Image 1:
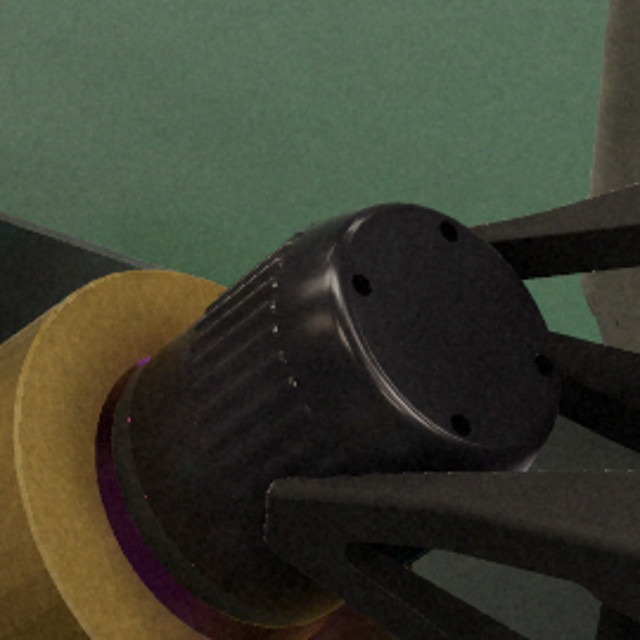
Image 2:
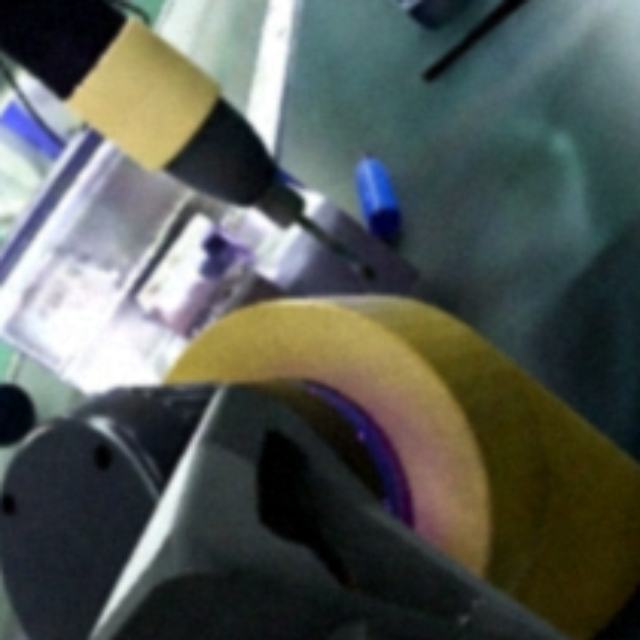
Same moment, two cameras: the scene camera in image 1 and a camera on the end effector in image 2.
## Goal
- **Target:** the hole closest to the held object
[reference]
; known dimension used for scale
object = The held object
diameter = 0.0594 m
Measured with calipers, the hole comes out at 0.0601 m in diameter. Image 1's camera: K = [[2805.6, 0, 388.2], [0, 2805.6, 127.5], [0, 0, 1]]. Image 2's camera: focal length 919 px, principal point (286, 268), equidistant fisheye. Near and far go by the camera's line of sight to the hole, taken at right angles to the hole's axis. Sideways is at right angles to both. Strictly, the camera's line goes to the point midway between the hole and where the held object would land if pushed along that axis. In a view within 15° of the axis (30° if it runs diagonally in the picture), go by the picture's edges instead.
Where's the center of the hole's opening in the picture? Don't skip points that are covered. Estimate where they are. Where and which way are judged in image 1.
(225, 497)
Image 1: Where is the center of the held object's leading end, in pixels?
(234, 488)
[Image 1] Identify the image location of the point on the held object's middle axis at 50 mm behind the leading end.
(403, 363)
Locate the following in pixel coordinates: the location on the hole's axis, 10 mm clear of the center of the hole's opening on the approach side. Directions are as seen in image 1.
(259, 476)
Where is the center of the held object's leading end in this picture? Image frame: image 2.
(292, 506)
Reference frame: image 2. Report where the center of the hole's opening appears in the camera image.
(294, 507)
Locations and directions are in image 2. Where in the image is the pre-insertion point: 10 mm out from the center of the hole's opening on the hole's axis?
(269, 517)
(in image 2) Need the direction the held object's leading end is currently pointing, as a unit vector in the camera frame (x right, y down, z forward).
[0.58, 0.05, 0.81]
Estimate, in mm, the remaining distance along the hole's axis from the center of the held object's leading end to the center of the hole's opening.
2.2 mm
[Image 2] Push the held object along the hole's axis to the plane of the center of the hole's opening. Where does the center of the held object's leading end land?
(297, 504)
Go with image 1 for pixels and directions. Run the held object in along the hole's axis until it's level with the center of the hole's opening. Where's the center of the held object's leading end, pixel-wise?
(227, 492)
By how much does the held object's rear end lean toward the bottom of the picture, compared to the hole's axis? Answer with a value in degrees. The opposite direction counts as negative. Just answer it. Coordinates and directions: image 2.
-3.4
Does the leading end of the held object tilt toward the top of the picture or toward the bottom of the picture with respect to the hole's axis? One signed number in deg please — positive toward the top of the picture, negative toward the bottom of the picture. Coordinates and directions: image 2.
-3.4
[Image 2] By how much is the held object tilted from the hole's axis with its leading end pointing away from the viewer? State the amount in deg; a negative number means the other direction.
-0.7
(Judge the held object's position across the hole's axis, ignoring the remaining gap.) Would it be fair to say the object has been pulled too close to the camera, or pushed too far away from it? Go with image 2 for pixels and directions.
pulled
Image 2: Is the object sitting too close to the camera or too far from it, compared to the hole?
Too close
